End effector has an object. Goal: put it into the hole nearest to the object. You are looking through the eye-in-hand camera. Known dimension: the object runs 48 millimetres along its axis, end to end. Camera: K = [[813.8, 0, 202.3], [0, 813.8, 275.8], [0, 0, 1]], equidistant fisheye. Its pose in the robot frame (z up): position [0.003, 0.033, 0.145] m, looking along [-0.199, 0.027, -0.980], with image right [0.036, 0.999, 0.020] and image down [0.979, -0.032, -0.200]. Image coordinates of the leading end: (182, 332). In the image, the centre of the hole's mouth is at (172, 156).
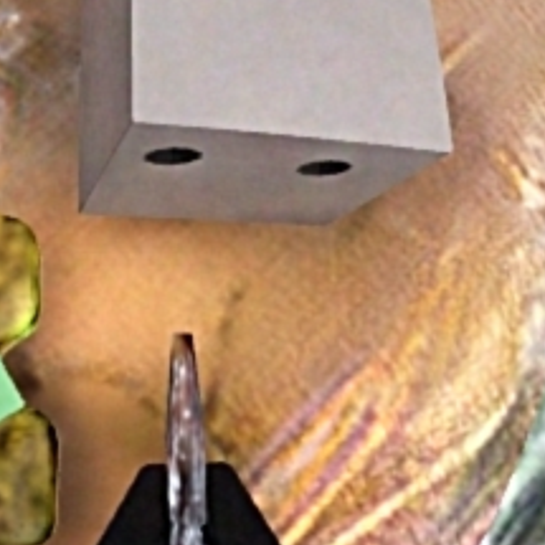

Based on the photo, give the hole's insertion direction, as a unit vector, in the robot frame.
[-1.00, 0.00, 0.00]
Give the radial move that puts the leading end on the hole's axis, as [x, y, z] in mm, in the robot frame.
[0.0, -0.5, 2.8]
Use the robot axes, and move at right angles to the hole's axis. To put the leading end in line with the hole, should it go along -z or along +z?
+z
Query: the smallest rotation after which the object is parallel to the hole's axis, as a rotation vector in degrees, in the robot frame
[0, -14, 0]
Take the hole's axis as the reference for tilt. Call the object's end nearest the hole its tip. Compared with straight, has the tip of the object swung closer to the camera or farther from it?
closer
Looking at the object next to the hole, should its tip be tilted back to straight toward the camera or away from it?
Its tip should be tilted back away from the camera.
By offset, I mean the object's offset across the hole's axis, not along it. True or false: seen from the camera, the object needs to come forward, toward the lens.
True
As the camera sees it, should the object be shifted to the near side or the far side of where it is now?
the near side
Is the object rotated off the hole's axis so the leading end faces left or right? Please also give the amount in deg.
0 deg
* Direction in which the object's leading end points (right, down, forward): [-0.03, -1.00, -0.04]
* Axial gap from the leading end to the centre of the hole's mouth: 23 mm
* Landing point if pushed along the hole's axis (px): (176, 163)
